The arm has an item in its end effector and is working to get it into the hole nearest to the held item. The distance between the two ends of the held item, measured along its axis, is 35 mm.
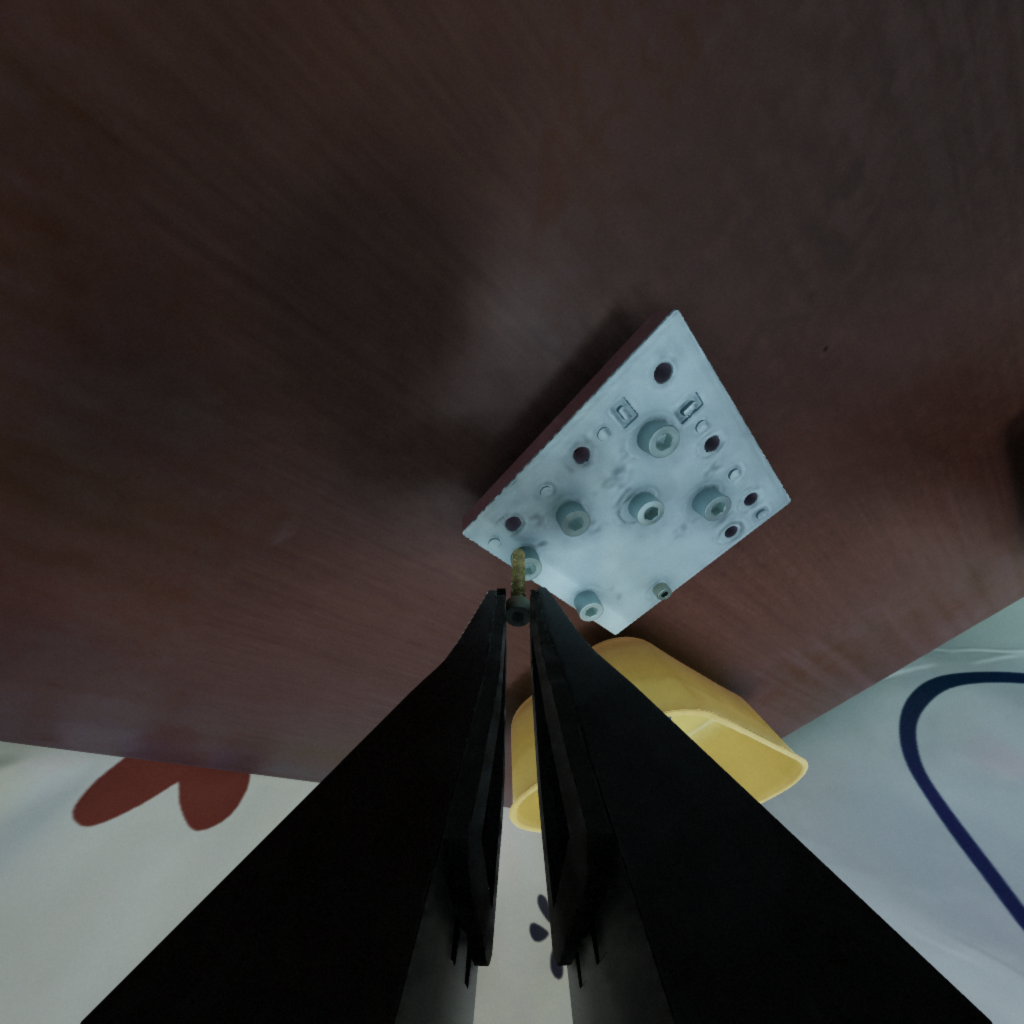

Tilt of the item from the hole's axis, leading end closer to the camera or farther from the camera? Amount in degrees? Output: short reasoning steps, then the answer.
If it were straight, the item would be seen about 38° from end-on
It's seen about 33° from end-on
Its back end leans 38 - 33 = 5° closer to the camera, so its leading end points farther from the camera
Answer: farther, 5°

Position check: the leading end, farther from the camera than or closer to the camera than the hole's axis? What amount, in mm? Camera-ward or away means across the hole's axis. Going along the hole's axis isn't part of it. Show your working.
Leading end at [518, 552], hole at [513, 523]
Gap along the axis ≈ 10.4 mm
Pushed straight in, it lands at [514, 537]
Its miss has a component of 13.6 px farther from the camera
Scale that way ≈ 1.96 px/mm
Offset = 13.6 / 1.96 = 6.9 mm
Answer: farther, 6.9 mm
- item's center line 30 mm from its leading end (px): [518, 605]
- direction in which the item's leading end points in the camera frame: [0.02, -0.44, 0.90]
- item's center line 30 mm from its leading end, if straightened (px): [534, 607]
